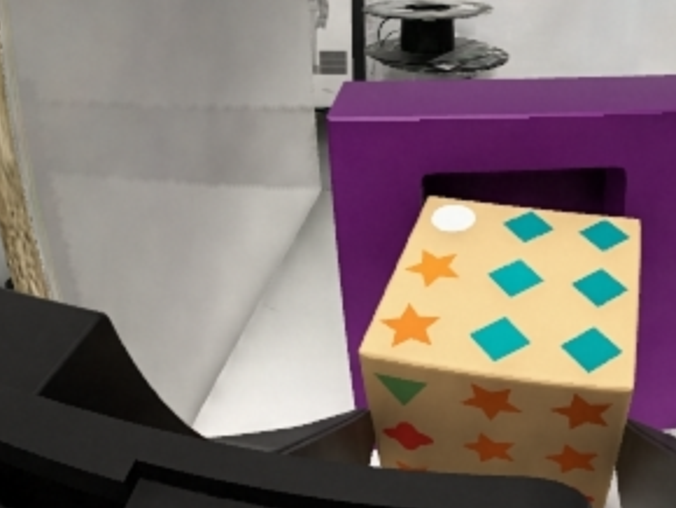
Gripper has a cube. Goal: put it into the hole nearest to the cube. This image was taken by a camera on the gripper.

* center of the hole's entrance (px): [523, 262]
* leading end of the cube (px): [529, 282]
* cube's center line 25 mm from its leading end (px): [515, 346]
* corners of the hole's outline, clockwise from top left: [419, 172], [628, 165], [613, 334], [426, 345]
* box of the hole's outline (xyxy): [419, 165, 628, 345]
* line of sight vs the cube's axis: 44°
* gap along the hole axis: 13 mm
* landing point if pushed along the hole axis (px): [523, 260]
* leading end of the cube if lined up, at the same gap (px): [529, 284]
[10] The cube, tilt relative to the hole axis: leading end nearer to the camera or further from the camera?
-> nearer
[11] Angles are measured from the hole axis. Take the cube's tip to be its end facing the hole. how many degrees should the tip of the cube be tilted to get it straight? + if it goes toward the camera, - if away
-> -9°
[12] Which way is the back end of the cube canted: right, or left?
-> It's canted left.
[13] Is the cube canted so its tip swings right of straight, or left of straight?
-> Right
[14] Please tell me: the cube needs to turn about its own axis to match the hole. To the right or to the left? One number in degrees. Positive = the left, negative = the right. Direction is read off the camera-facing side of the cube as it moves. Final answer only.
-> +1
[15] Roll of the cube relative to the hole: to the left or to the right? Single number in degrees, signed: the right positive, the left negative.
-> +1
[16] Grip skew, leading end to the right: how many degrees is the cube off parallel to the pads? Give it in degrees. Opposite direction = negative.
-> +8
